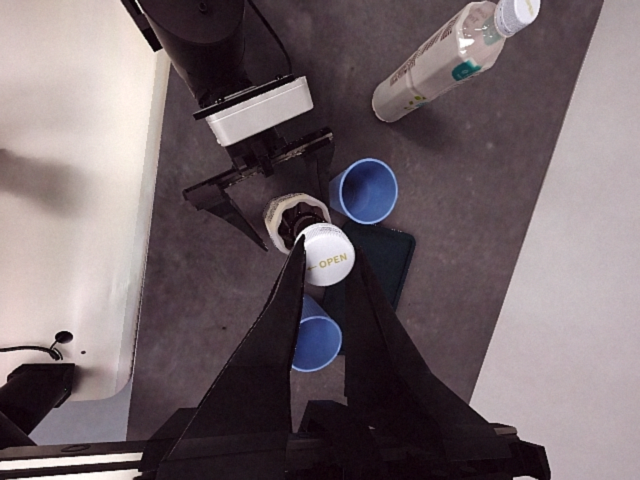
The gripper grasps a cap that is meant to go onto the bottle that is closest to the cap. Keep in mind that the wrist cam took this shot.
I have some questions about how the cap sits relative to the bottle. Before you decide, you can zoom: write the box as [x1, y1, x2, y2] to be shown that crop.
[270, 210, 380, 320]
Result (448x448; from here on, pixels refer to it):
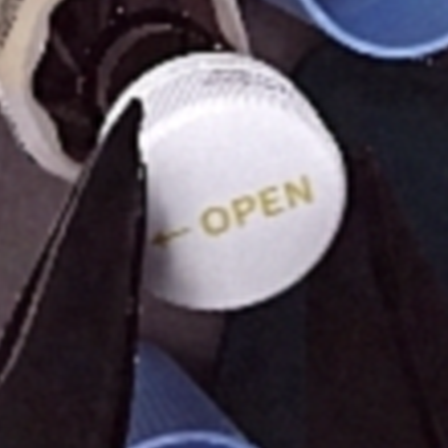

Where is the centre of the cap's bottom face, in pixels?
(207, 156)

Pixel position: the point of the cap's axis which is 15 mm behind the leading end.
(230, 211)

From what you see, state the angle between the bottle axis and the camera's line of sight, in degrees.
16.3 degrees

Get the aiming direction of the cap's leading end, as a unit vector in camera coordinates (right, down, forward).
[-0.18, -0.41, 0.89]

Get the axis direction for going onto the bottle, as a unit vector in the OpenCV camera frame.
[-0.27, -0.18, 0.95]

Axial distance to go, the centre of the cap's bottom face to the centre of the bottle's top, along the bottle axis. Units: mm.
Unclear at this size: roughly 36 to 54 mm. A closer look would help.

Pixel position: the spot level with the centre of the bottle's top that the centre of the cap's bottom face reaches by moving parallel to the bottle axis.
(133, 99)

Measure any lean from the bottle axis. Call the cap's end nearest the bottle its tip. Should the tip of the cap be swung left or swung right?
It should be swung left.

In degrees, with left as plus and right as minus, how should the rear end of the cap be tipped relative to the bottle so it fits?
-4.8°

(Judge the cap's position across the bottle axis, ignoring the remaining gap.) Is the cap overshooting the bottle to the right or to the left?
left

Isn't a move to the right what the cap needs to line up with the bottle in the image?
Yes

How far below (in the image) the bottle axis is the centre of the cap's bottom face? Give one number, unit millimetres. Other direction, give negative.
0.7

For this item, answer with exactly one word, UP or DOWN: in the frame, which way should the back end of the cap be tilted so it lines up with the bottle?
UP
